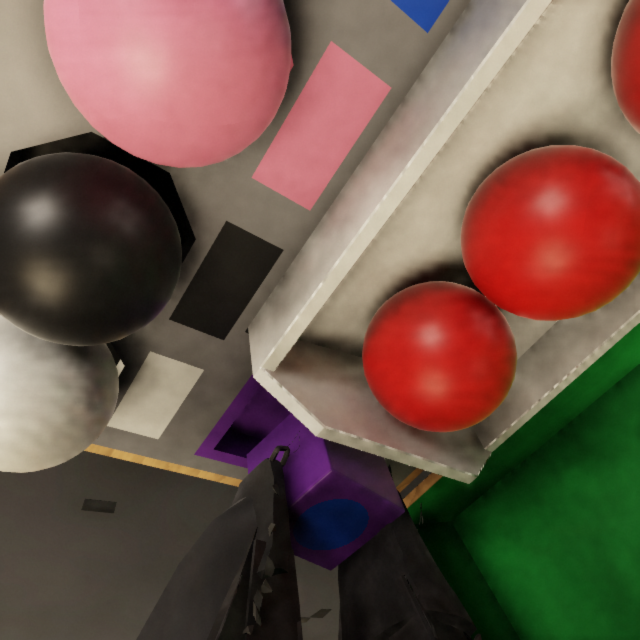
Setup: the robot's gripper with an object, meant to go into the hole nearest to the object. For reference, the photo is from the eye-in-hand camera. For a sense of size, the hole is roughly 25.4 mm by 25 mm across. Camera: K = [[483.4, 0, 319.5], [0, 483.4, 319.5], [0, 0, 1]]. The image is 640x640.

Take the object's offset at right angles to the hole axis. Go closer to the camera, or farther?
Farther.
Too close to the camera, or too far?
Too close.
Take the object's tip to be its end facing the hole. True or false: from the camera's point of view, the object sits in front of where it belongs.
True
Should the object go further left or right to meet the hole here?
left
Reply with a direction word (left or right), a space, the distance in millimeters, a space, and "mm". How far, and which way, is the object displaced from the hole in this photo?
right 6.4 mm
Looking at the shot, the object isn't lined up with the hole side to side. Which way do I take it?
Left
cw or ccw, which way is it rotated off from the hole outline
cw
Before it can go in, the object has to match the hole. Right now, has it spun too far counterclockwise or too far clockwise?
clockwise
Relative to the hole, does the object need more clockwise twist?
No.
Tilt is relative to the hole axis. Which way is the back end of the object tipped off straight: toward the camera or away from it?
The back end is tipped toward the camera.
